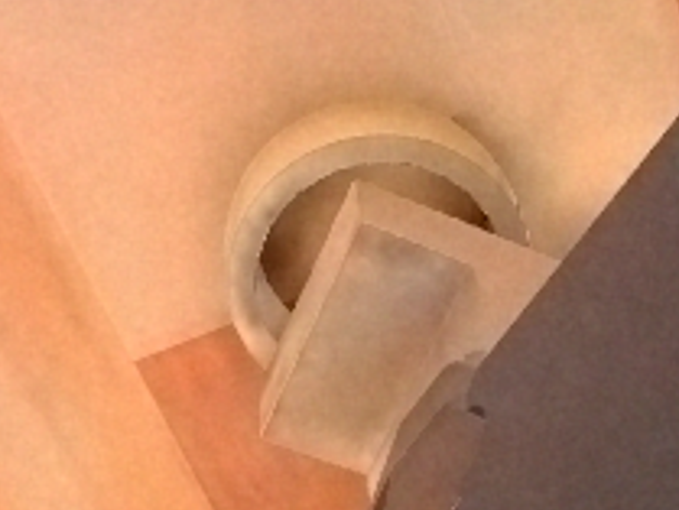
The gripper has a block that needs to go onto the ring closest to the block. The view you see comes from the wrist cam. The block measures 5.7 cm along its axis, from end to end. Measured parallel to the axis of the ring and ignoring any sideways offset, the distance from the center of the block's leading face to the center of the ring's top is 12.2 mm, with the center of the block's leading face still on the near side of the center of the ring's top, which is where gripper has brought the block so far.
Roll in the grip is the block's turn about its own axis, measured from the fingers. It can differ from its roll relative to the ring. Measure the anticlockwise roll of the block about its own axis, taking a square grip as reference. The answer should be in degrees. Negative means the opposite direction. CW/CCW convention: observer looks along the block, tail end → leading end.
3
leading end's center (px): (413, 322)
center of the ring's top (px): (382, 280)
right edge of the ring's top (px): (532, 247)
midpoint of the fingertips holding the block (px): (501, 422)
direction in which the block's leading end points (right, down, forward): [-0.15, -0.40, 0.90]
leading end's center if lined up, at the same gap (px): (390, 319)
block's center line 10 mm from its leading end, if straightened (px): (421, 358)
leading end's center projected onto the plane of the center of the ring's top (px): (404, 284)
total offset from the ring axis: 3.0 mm
